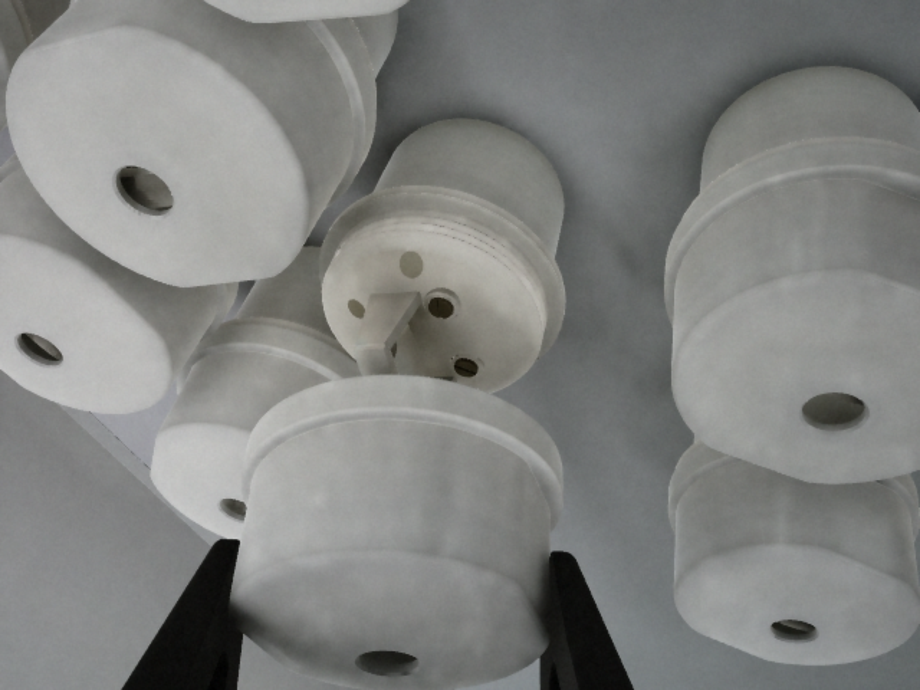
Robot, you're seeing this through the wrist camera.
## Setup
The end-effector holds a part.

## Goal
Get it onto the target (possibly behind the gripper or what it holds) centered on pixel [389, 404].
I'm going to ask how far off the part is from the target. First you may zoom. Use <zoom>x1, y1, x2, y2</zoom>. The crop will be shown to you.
<zoom>140, 180, 650, 690</zoom>
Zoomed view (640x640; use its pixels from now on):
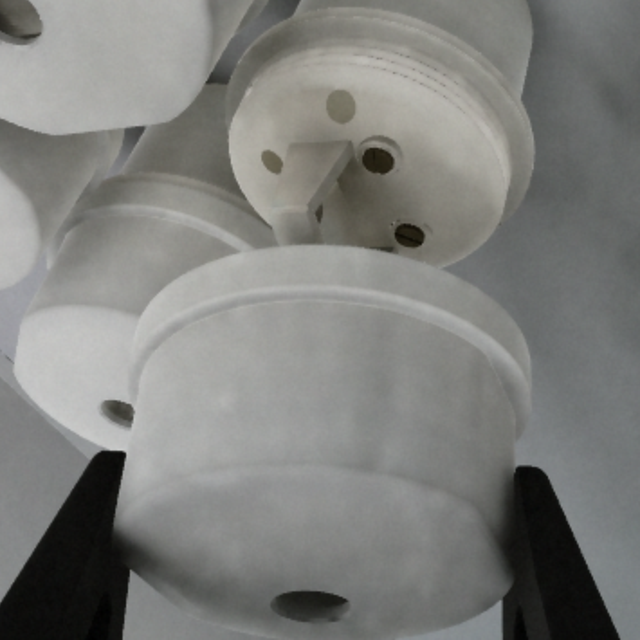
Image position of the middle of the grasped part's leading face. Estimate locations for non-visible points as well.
(333, 367)
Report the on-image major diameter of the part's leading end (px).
395
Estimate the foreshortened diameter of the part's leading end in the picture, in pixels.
218
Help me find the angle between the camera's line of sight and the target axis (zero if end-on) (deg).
53
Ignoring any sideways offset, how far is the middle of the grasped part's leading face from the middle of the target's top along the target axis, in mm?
14.2 mm
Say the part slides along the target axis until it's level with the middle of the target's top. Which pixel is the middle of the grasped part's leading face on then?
(359, 284)
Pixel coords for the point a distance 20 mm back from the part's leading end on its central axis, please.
(320, 512)
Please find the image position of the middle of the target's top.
(313, 281)
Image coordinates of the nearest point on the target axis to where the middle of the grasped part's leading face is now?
(284, 363)
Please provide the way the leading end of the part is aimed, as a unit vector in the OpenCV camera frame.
[0.03, -0.75, 0.66]
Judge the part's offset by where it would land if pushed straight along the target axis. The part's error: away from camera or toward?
Toward the camera.
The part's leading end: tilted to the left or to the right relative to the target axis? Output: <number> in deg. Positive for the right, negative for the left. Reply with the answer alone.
-11
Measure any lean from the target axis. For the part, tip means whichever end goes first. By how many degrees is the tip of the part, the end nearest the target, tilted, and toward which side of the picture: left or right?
11° to the left
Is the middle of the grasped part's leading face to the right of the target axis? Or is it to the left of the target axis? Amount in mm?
6.1 mm right
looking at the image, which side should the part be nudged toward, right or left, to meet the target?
left
